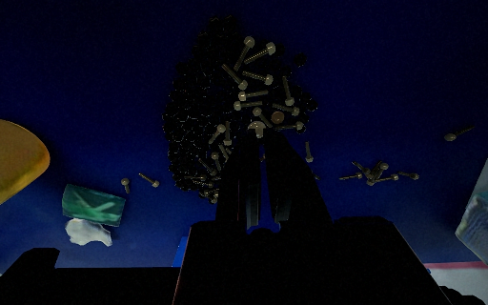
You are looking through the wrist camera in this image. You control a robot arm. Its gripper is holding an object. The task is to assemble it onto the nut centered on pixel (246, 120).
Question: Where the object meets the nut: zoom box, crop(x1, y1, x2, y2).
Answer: crop(210, 80, 310, 180)
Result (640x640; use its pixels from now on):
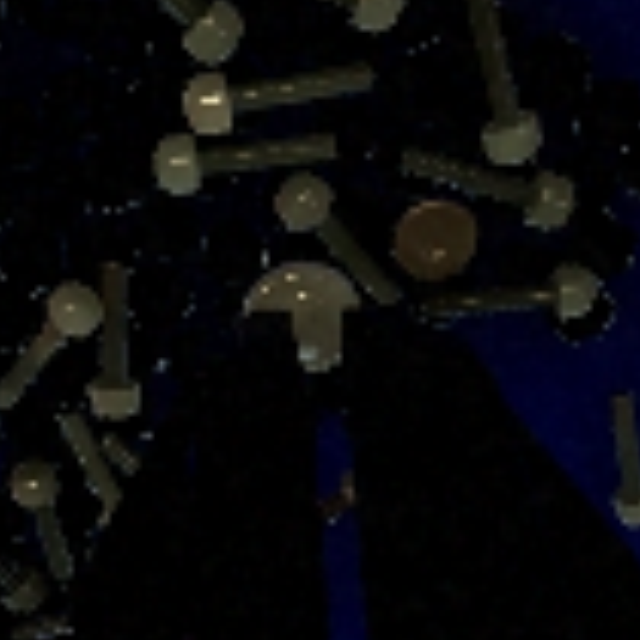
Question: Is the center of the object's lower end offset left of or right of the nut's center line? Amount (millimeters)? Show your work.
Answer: Leading end at [300, 314], nut at [234, 257]
Gap along the axis ≈ 25.7 mm
Pushed straight on, it lands at [283, 216]
Its miss has a component of 53.2 px right
Scale that way ≈ 8.44 px/mm
Offset = 53.2 / 8.44 = 6.3 mm
So: right, 6.3 mm
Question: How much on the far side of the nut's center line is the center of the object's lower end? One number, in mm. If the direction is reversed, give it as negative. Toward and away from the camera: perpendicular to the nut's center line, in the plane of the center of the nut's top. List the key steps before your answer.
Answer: Leading end at [300, 314], nut at [234, 257]
Gap along the axis ≈ 25.7 mm
Pushed straight on, it lands at [283, 216]
Its miss has a component of 33.6 px toward the camera
Scale that way ≈ 7.9 px/mm
Offset = 33.6 / 7.9 = 4.3 mm
So: -4.3
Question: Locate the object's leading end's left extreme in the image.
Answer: [242, 322]
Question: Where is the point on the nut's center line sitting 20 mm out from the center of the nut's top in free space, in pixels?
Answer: [240, 334]
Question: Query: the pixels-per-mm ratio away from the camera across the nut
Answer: 7.8
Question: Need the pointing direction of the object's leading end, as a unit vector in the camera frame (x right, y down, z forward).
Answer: [-0.02, -0.59, 0.81]
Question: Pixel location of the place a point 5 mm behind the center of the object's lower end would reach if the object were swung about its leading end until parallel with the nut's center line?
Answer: [304, 338]
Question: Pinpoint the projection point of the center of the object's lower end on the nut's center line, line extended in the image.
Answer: [242, 360]
